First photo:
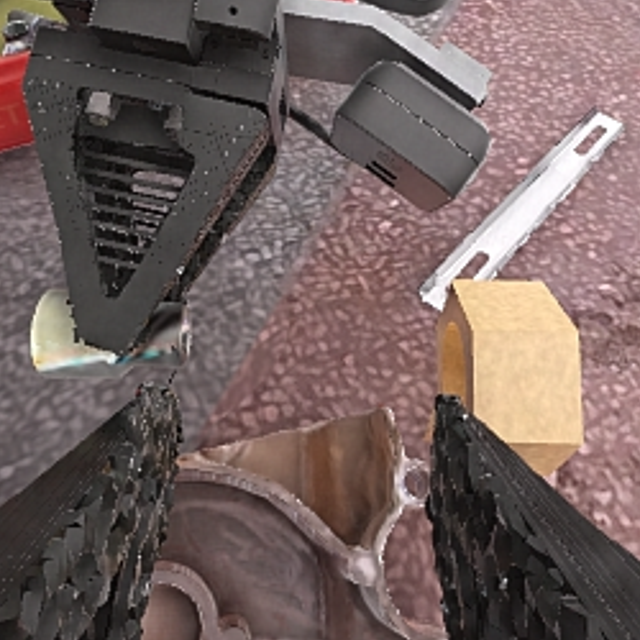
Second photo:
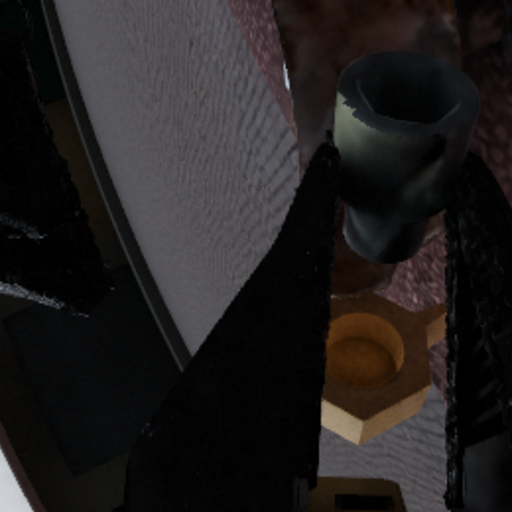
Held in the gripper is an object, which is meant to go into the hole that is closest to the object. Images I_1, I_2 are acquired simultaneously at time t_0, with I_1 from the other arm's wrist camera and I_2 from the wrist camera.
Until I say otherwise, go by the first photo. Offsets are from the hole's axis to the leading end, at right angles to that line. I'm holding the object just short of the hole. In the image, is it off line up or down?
up

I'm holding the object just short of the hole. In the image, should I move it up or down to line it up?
down

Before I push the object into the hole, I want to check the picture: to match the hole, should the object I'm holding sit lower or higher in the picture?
lower
